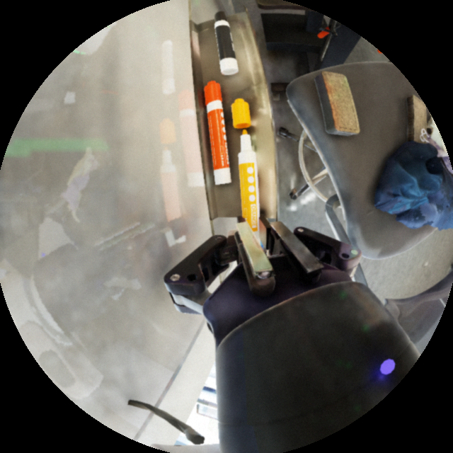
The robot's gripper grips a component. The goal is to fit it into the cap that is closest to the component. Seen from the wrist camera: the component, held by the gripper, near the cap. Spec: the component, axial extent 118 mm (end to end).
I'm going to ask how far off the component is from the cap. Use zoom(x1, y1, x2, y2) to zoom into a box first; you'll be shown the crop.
zoom(200, 70, 300, 170)
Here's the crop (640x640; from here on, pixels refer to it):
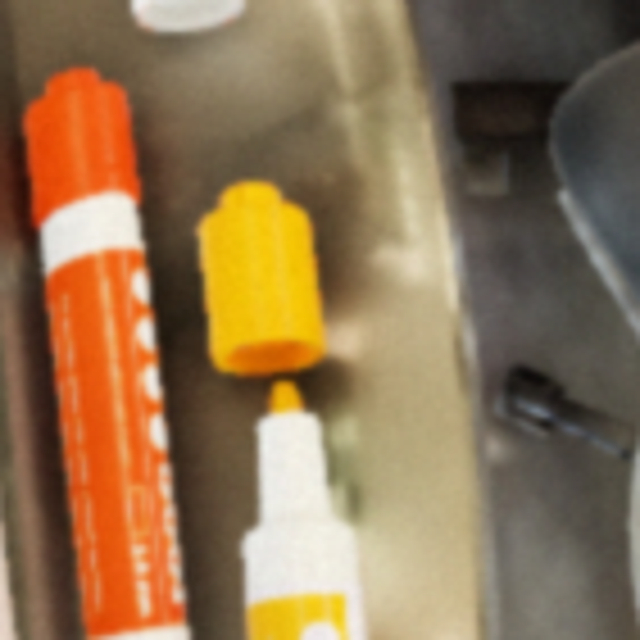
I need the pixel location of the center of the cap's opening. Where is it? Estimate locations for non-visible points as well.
(269,357)
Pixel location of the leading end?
(284,383)
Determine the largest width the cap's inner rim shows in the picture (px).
88 px
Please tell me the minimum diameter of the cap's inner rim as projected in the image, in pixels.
26 px
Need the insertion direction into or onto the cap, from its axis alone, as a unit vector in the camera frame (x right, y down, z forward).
[-0.10, -0.95, -0.29]
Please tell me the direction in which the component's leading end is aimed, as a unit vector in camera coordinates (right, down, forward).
[-0.09, -0.97, -0.21]
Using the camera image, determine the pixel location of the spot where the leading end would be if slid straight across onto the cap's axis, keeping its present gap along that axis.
(273,390)
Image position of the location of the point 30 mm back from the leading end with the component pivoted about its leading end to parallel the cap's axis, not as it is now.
(304,567)
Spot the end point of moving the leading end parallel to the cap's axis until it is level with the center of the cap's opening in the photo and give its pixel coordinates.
(280,350)
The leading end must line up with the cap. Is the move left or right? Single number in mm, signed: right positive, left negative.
-1.7
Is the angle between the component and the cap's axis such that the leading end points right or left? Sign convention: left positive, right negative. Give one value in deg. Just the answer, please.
0.0
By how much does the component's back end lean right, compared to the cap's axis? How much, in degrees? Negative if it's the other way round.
0.0
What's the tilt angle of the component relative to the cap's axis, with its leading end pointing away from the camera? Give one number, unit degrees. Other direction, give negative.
4.9
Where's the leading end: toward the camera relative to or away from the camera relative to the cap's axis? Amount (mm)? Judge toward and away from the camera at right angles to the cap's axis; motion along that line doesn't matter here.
Can't tell exactly from this view: probably between 11.0 mm toward and 1.0 mm toward. I'd look again from closer, or from another side.
